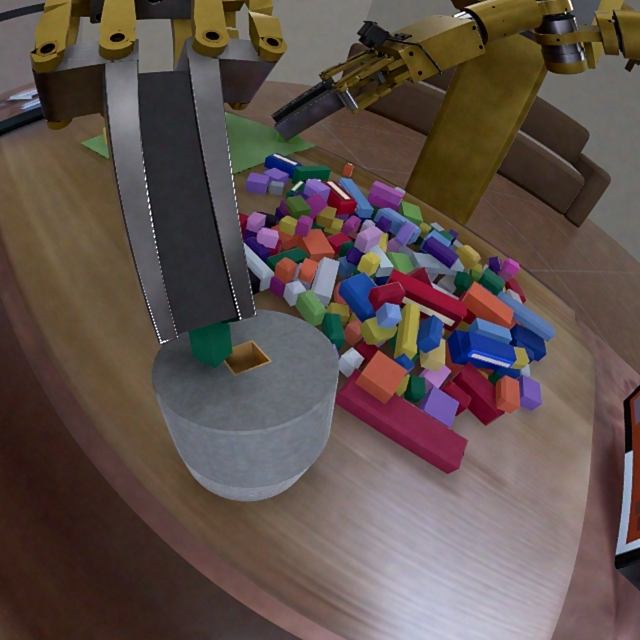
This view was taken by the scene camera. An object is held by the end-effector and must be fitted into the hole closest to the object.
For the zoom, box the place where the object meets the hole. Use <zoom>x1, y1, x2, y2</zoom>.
<zoom>110, 260, 290, 440</zoom>
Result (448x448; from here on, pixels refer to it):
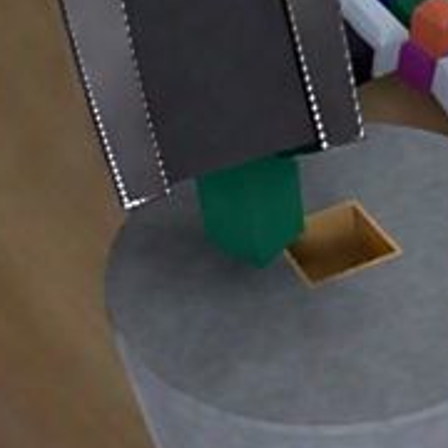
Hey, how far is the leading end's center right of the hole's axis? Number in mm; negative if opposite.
-8.7
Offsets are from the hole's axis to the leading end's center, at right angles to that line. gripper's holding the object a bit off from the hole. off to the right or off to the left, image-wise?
to the left
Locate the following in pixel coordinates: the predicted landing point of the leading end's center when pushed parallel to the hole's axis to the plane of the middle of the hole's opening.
(259, 253)
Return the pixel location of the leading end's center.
(257, 237)
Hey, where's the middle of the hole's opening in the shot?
(333, 241)
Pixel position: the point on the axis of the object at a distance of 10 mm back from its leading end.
(245, 163)
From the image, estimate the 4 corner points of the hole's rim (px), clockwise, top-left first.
(272, 231), (352, 203), (397, 251), (312, 284)
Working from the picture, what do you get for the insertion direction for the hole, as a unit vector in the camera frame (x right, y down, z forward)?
[-0.07, 0.84, 0.53]
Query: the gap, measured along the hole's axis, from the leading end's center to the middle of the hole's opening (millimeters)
2.3 mm
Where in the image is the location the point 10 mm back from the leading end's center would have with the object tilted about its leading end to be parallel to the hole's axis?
(246, 163)
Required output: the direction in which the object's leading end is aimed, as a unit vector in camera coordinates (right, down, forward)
[-0.06, 0.84, 0.54]
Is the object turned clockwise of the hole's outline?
No.
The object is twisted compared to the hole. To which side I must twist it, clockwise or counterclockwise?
Clockwise
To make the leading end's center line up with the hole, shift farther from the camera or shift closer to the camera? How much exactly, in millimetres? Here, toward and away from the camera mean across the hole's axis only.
farther, 0.7 mm
